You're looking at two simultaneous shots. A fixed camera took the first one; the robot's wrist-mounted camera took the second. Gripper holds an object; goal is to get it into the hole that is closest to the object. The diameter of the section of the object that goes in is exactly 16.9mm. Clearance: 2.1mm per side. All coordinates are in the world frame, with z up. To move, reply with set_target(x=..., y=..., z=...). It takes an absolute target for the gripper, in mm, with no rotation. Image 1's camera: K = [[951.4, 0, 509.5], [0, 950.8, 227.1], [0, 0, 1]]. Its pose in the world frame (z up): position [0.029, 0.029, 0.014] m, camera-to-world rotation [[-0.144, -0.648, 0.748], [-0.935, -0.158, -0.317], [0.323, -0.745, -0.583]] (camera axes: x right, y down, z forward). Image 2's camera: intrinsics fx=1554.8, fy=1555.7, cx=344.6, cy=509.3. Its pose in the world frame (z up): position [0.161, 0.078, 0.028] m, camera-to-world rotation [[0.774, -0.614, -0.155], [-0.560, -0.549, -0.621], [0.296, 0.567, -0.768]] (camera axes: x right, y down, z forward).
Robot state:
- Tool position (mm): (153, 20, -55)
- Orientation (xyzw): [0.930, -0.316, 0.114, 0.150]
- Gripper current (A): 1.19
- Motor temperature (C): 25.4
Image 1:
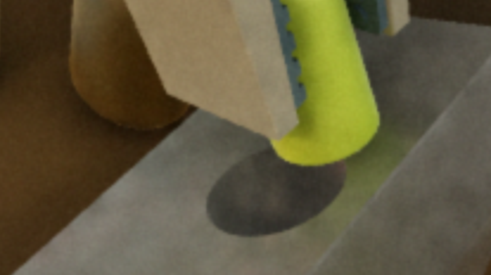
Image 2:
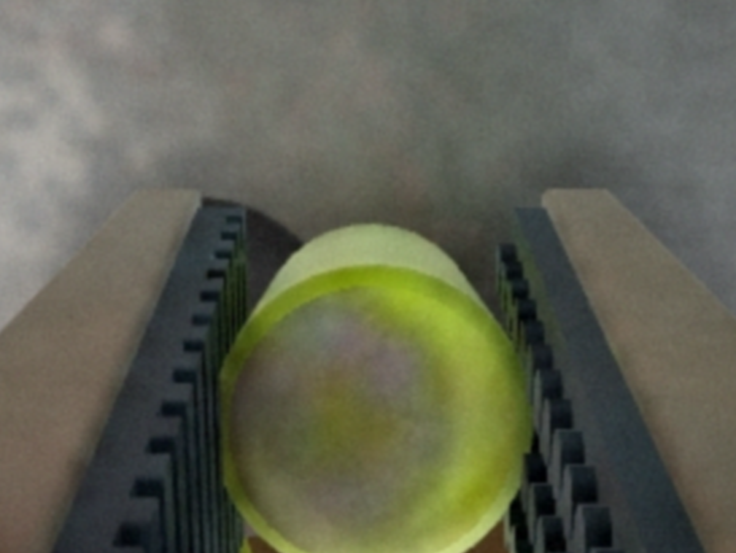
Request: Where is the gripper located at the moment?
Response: (153, 20, -55)

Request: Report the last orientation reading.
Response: [0.930, -0.316, 0.114, 0.150]

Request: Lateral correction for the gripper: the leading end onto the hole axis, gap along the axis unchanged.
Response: set_target(x=143, y=27, z=-59)
